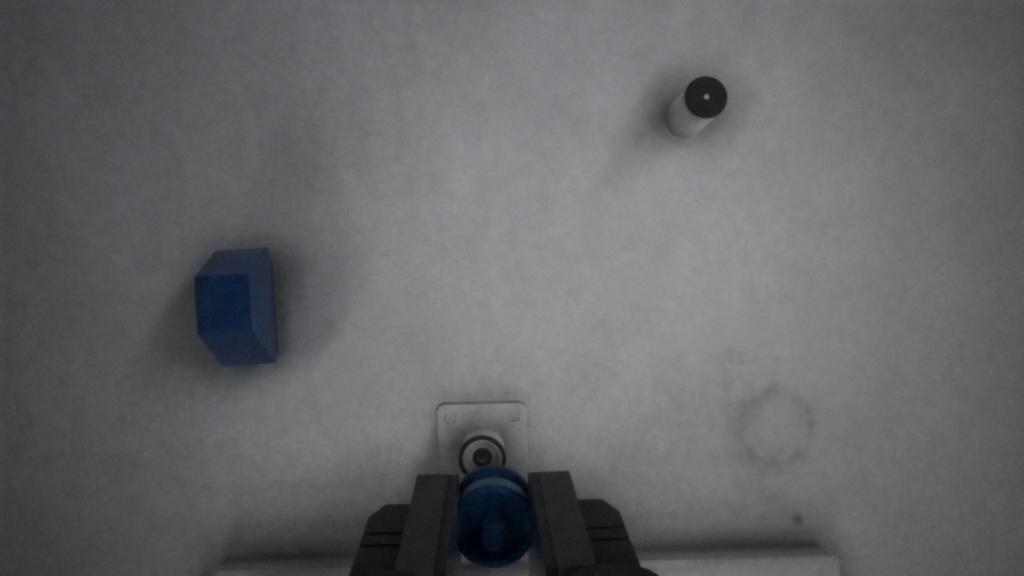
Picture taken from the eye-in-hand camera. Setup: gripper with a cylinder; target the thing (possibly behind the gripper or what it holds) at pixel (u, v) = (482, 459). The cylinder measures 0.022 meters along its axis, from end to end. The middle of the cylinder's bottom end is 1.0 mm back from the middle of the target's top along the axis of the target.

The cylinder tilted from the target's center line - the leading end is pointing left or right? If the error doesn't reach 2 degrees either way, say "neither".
neither

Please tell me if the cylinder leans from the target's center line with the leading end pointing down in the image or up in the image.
up

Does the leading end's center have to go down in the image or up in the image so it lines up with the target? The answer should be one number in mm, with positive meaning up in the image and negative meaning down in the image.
7.6

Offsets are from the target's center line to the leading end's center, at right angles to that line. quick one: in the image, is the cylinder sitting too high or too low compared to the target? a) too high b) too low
b

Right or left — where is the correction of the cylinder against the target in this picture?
Left
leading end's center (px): [492, 504]
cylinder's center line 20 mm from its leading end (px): [493, 535]
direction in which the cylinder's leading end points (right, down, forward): [-0.03, -0.01, 1.00]
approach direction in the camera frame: [-0.03, 0.06, 1.00]
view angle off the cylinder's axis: 14 degrees
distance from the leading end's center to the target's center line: 7.8 mm
